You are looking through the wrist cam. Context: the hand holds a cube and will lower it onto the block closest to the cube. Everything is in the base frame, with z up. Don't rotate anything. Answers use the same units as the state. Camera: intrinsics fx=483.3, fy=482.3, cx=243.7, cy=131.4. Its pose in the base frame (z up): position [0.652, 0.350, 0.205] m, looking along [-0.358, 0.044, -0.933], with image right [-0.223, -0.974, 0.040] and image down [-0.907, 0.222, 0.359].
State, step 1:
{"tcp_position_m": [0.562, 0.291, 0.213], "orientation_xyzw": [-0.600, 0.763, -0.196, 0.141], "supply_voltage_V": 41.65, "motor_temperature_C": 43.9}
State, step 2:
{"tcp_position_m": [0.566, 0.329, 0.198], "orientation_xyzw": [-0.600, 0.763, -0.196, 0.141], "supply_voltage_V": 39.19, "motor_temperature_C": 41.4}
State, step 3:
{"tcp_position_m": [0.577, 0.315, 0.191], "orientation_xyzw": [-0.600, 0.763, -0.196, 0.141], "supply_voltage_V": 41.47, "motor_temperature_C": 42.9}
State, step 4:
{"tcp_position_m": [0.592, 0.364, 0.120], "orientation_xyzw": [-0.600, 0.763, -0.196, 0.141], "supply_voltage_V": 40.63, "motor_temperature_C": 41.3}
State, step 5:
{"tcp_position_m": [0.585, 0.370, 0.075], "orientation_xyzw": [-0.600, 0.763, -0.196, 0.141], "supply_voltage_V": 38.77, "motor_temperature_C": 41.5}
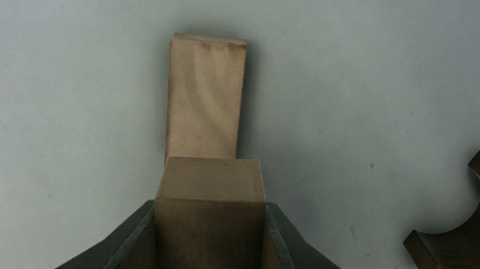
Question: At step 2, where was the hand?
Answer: [0.566, 0.329, 0.198]

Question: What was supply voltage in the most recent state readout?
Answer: 38.77 V
